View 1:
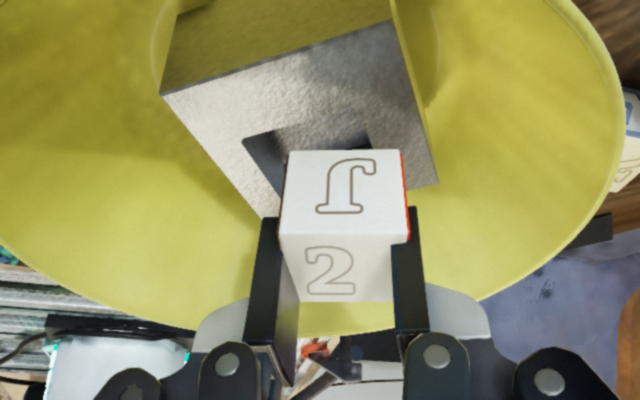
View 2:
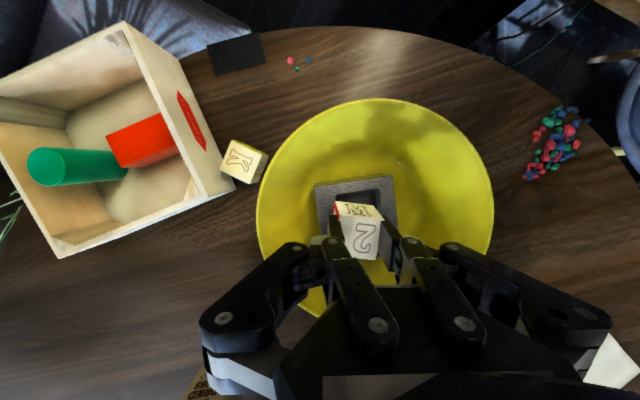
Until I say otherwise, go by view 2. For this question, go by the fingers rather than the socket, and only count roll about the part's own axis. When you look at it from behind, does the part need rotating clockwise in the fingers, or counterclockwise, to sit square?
counterclockwise

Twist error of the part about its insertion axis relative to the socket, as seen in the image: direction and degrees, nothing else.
clockwise 16°

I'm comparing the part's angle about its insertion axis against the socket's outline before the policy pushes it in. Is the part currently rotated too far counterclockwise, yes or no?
No.

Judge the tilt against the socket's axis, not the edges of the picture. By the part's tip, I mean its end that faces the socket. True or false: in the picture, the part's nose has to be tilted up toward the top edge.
False

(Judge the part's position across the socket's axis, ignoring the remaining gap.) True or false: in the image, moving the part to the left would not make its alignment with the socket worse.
False

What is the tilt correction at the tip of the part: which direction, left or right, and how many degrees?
Right, 3°

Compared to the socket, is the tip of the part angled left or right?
Left.

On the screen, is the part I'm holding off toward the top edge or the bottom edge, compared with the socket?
bottom

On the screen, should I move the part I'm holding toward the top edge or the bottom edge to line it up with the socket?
top

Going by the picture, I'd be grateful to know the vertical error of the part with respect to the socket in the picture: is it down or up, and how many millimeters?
Down, 4 mm
